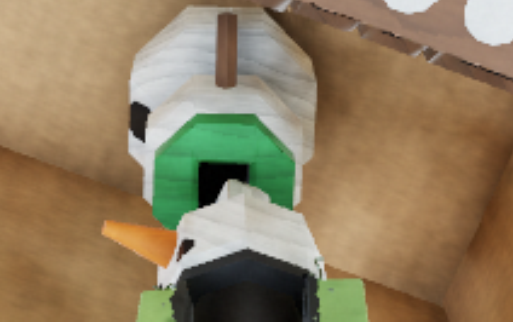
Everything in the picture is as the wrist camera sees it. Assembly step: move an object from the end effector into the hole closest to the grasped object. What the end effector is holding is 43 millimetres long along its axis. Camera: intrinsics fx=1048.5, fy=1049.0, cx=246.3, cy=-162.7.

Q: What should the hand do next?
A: Swing the object's rear end 9° closer to the camera, pivoting on its leading end. Roll it 22° counterclockwise, as seen from its rear end. Shift the object 2.5 mm left and 0.8 mm farther from the camera. Then guide it straight in.
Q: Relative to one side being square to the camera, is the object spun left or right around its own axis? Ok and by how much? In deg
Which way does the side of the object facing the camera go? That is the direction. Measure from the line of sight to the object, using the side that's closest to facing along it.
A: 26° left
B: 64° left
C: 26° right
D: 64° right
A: C
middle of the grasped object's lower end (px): x=238, y=195
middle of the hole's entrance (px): x=223, y=190
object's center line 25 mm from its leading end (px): x=243, y=300
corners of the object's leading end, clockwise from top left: x=228, y=173, x=263, y=186, x=248, y=216, x=212, y=204
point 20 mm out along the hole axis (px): x=224, y=252
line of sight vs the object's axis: 37°
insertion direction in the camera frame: [-0.03, -0.16, 0.99]
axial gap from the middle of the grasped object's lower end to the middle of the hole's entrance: 3.6 mm
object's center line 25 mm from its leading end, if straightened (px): x=242, y=278
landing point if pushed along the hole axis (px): x=237, y=185
